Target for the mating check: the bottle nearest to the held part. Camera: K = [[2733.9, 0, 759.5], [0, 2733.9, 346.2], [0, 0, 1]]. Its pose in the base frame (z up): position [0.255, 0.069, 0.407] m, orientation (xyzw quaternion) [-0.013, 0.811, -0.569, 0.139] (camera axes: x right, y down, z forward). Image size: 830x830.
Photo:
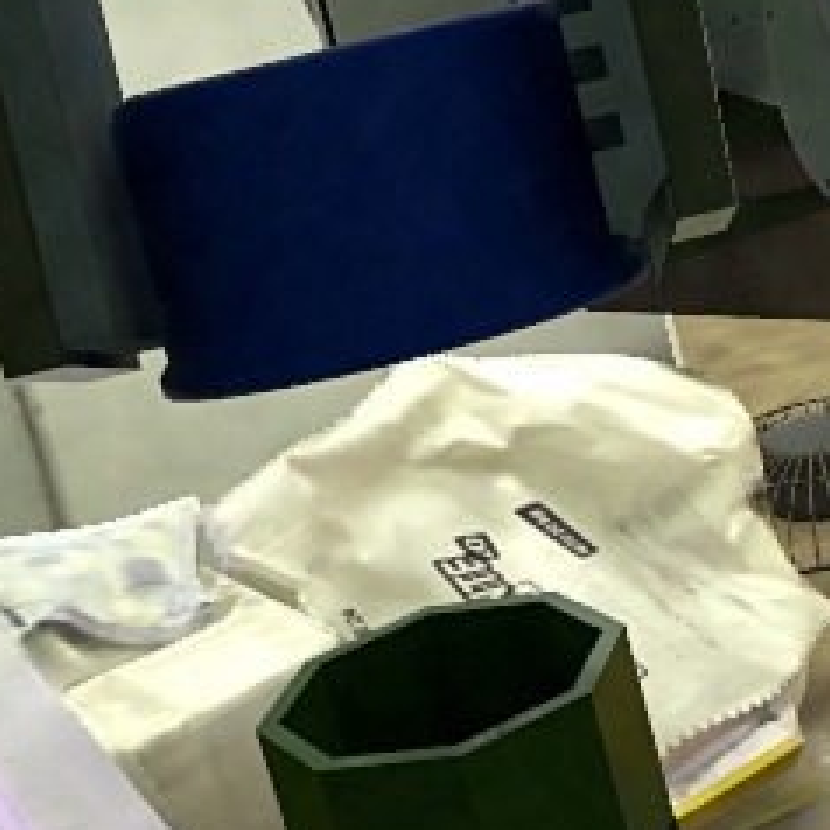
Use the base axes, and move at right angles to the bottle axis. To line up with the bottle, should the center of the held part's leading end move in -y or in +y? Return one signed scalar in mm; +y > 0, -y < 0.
-0.3
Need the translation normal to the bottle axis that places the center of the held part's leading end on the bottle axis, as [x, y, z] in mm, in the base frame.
[4.4, -0.3, 0.0]
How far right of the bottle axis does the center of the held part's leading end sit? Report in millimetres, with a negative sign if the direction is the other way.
3.9
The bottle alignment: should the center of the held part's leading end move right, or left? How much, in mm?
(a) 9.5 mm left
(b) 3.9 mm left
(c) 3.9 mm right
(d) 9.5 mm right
b
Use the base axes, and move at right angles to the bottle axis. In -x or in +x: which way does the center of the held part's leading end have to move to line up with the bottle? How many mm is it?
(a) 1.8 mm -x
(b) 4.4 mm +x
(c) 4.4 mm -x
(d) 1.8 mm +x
b
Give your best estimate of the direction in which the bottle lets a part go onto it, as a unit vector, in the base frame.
[0.00, 0.00, -1.00]
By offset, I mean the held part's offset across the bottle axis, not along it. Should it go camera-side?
No.
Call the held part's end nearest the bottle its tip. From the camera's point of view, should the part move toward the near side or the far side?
Toward the far side.
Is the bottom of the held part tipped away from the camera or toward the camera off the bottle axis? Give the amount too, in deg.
toward, 10 degrees
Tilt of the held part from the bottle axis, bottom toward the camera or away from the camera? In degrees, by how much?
toward, 10 degrees
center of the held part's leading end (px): (409, 331)
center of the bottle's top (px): (441, 676)
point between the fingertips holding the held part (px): (389, 284)
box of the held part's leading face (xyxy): [163, 266, 650, 401]
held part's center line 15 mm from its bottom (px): (349, 100)
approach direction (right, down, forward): [0.21, 0.93, 0.31]
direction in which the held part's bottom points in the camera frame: [0.23, 0.96, 0.14]
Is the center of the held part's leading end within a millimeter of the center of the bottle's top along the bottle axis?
no
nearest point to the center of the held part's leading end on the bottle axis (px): (347, 339)
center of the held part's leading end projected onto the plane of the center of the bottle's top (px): (501, 670)
